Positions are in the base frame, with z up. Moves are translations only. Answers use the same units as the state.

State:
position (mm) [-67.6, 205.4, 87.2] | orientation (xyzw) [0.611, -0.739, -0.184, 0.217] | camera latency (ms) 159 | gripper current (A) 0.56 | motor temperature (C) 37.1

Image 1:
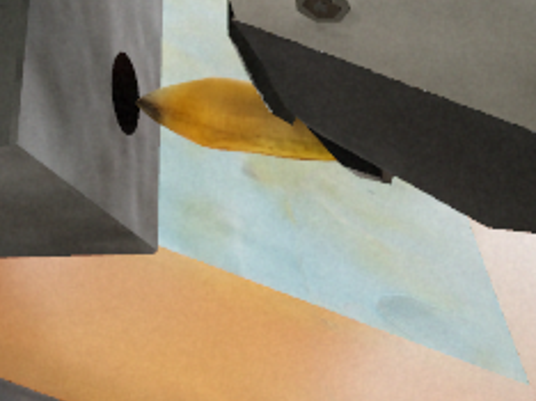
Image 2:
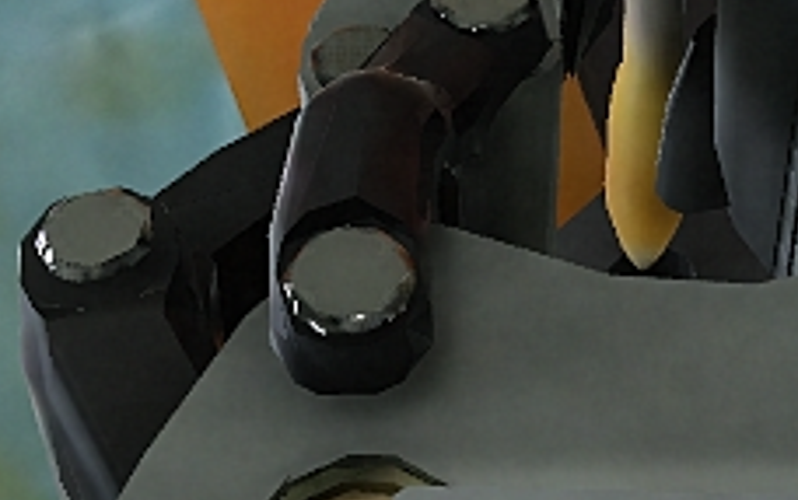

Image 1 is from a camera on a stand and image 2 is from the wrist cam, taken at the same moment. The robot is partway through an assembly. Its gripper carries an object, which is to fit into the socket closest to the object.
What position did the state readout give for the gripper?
[-67.6, 205.4, 87.2]
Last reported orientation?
[0.611, -0.739, -0.184, 0.217]
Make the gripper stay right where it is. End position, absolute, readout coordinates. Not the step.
[-67.6, 205.4, 87.2]
